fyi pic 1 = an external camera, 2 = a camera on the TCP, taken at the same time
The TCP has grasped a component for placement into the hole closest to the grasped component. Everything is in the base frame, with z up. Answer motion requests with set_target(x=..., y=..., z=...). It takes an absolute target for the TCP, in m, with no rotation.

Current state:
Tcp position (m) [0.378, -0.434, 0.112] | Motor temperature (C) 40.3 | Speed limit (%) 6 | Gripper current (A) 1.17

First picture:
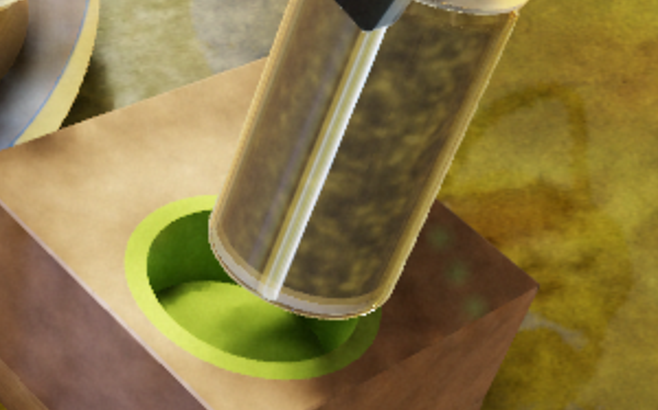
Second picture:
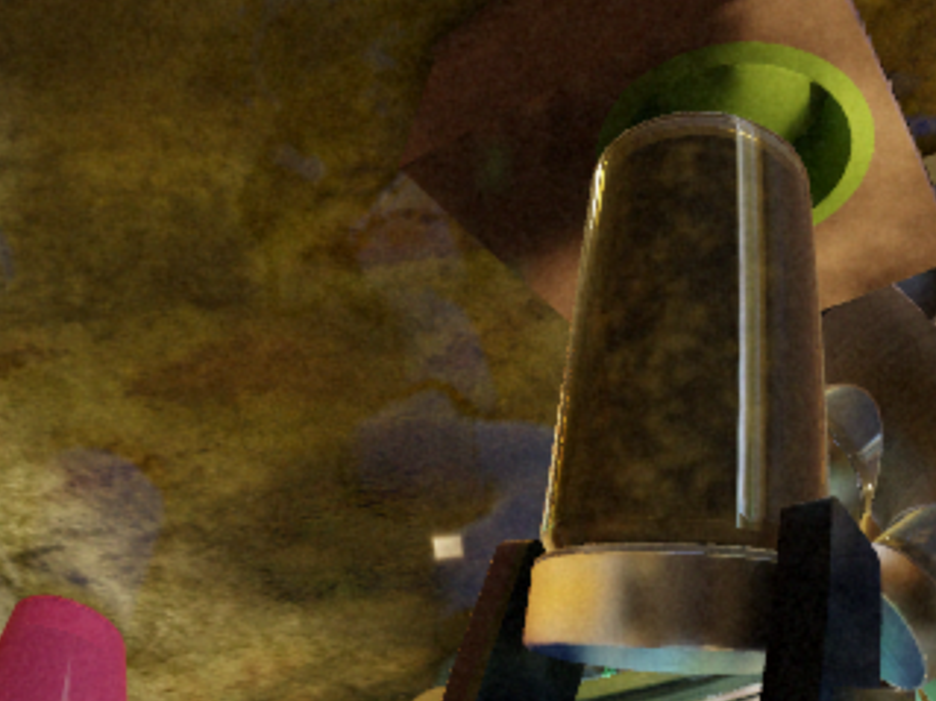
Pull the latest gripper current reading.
1.17 A
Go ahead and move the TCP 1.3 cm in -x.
set_target(x=0.365, y=-0.434, z=0.112)
